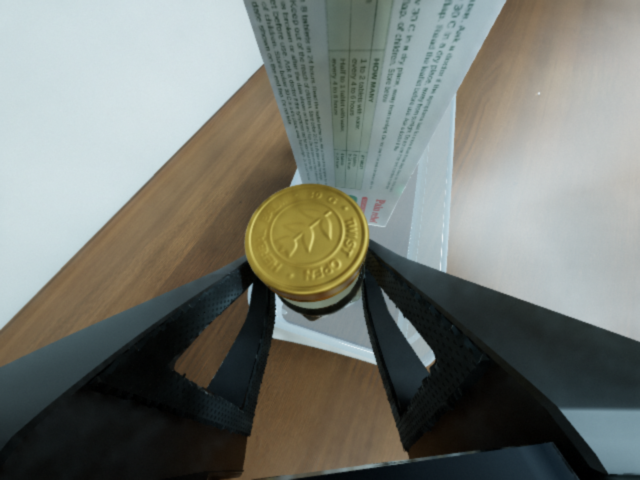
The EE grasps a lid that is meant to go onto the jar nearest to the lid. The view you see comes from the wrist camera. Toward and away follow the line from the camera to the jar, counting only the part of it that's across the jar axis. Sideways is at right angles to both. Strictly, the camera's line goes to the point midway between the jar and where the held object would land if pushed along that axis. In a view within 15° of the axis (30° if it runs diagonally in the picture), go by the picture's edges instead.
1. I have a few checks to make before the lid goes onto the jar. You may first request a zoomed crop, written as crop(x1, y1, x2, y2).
crop(190, 170, 410, 390)
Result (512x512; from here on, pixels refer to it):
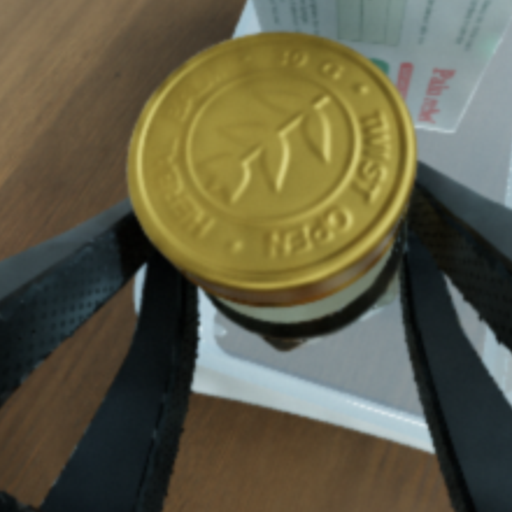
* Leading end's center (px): [277, 172]
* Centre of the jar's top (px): [287, 206]
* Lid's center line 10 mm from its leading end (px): [269, 141]
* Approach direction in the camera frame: [0.09, 0.37, 0.92]
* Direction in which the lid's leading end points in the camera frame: [0.06, 0.44, 0.90]
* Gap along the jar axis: 5.0 mm
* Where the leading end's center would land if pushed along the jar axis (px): [282, 183]
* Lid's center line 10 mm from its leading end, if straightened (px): [267, 146]

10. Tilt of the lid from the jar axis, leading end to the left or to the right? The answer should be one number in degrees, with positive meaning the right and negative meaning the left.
-3

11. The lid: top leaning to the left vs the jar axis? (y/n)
No

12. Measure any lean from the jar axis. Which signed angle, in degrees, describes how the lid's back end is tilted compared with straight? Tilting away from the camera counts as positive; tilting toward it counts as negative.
+3°

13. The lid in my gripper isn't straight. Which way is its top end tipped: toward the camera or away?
Away from the camera.

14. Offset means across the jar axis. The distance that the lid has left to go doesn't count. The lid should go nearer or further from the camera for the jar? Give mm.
Nearer, 4.0 mm.
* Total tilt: 4°
